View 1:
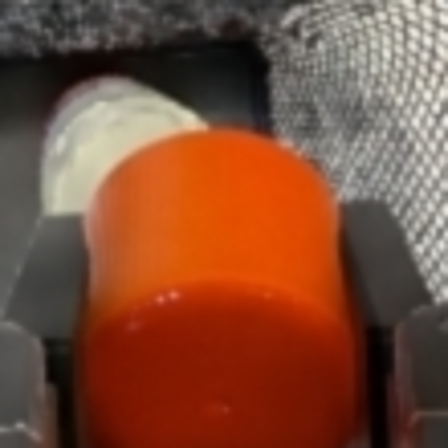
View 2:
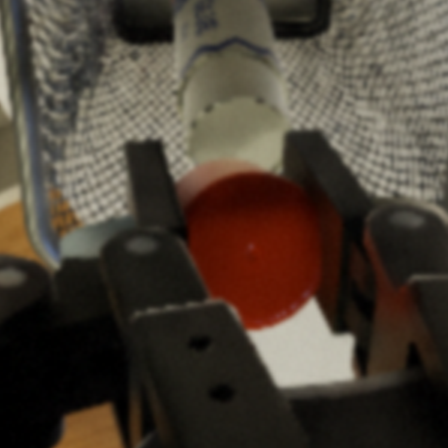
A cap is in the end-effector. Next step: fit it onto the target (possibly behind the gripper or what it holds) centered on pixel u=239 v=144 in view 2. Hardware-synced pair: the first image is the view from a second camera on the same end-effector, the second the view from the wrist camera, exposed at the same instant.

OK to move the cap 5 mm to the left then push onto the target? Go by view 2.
No. That move goes the wrong way. Swing the cap's rear end 10° to the left and 27° away from the viewer, pivoting on its leading end. Shift the cap 5 mm to the right. Then slide it straight on.

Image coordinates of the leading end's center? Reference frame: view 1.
(212, 237)

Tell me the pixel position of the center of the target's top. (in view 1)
(146, 207)

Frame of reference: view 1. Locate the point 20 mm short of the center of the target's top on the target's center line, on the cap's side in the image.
(160, 232)

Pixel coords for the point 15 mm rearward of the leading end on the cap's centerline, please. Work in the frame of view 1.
(216, 334)

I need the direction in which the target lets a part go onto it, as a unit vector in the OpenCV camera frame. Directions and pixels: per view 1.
[-0.10, 0.02, 0.99]

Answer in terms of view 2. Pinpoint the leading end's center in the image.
(226, 229)

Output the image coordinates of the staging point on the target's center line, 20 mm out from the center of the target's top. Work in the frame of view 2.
(246, 198)

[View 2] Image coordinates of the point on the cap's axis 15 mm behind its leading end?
(241, 243)

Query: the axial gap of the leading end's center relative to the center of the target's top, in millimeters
30

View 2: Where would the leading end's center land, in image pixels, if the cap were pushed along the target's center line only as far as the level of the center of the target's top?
(218, 147)

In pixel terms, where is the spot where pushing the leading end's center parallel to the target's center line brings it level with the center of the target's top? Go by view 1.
(182, 200)
